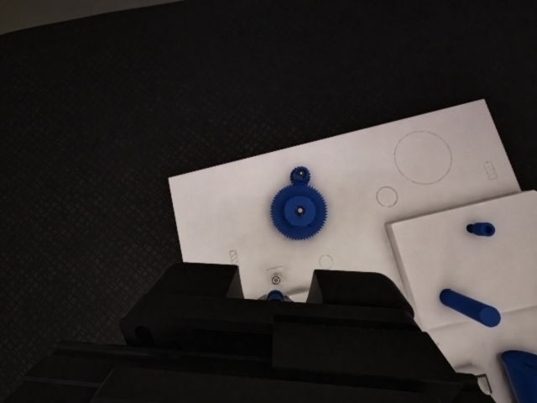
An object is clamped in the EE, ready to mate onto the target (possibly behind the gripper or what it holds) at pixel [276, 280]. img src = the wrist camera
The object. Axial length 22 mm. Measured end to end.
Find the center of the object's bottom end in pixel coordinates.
[275, 298]
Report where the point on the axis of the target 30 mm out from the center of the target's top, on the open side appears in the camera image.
[275, 292]
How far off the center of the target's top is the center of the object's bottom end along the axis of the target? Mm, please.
Hard to tell from this far: roughly 24 to 45 mm. A closer look would help.
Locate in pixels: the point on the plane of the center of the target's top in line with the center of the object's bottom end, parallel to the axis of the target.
[275, 284]
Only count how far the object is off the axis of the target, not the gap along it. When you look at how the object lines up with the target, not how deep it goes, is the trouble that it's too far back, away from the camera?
Yes
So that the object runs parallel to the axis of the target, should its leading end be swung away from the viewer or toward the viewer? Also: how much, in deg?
Can't tell exactly from this view: probably between 30.0° toward and 19.0° away. I'd look again from closer, or from another side.
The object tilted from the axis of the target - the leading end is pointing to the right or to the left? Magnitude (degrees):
Can't tell exactly from this view: somewhere between 34.0° left and 15.0° right. I'd look again from closer, or from another side.
